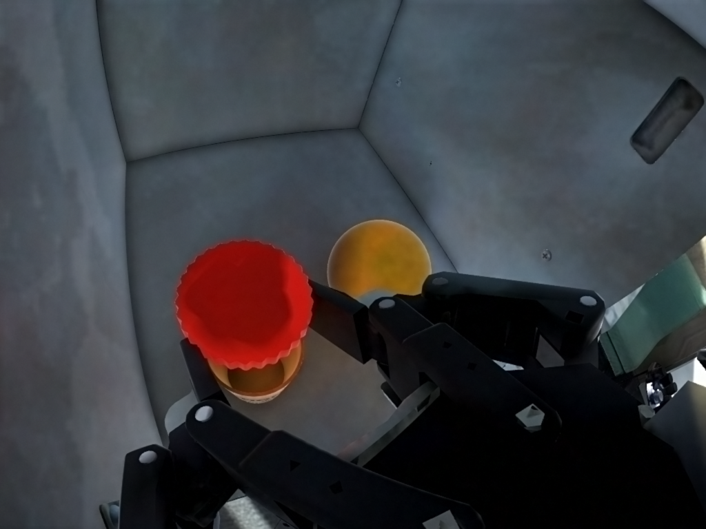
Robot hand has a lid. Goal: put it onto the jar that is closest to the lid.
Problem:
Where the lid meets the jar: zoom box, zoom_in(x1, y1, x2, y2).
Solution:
zoom_in(80, 170, 340, 430)
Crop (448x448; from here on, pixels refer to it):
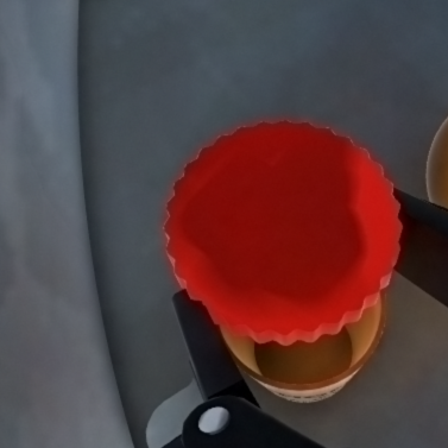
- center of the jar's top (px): [298, 301]
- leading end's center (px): [283, 233]
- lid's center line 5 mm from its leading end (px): [282, 222]
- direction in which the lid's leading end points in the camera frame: [-0.25, 0.56, 0.79]
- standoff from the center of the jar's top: 26 mm
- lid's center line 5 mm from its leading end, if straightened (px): [282, 222]
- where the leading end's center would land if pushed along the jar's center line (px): [288, 275]
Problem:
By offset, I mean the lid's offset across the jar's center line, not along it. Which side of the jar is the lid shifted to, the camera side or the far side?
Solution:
The far side, 7 mm.
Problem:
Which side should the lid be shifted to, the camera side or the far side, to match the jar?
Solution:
The camera side, 7 mm.
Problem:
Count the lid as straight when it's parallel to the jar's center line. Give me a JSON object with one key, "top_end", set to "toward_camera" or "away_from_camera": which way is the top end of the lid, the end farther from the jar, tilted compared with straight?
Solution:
{"top_end": "away_from_camera"}
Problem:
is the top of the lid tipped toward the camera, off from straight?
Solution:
no
